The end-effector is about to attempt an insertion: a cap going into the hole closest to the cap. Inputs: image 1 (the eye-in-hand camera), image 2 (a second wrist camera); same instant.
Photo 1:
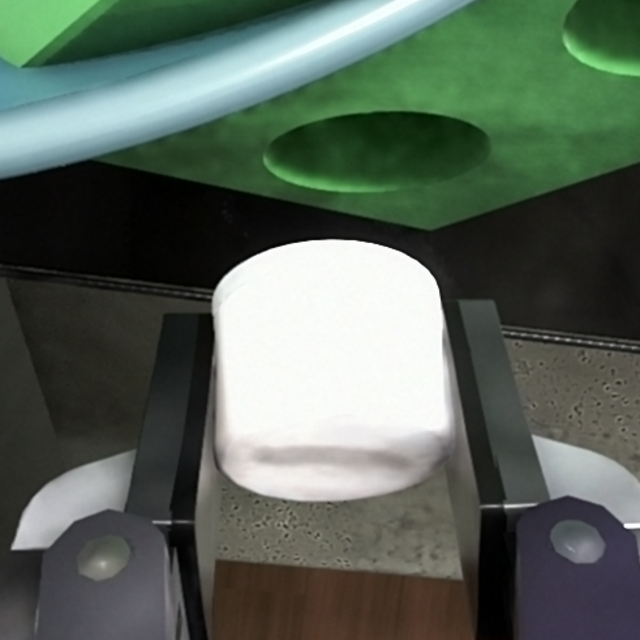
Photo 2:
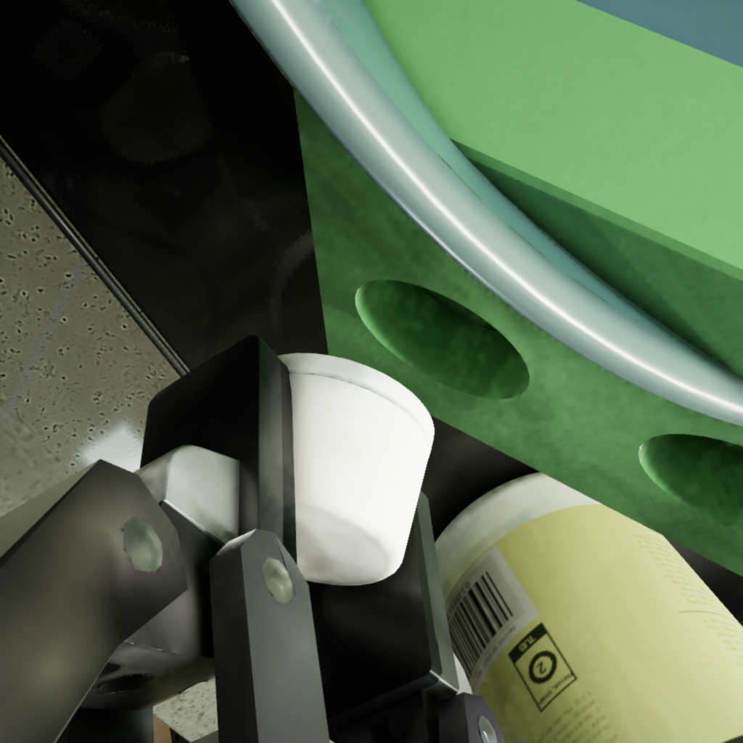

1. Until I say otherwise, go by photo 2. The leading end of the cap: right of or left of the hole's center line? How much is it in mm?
left, 8.4 mm
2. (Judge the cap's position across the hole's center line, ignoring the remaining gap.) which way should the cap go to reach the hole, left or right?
right
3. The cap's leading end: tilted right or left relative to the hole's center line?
left
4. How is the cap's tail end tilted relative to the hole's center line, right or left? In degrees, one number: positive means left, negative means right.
-12
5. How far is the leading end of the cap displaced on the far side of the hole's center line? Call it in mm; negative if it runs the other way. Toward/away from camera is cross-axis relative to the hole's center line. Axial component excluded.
-2.9
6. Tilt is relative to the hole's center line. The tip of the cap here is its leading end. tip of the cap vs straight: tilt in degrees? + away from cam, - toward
+14°
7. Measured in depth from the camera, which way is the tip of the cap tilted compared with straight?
Away from the camera
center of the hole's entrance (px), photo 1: (377, 156)
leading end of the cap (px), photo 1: (325, 302)
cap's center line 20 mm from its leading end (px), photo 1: (333, 442)
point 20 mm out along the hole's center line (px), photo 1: (386, 294)
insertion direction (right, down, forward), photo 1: [-0.05, -0.94, 0.35]
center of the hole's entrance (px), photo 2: (439, 342)
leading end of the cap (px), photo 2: (337, 412)
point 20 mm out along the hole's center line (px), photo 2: (381, 443)
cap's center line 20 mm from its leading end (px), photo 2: (299, 527)
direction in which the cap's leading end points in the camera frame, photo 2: [0.26, -0.80, 0.54]
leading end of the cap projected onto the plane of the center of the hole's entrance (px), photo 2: (399, 310)
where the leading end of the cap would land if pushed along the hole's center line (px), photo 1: (319, 165)
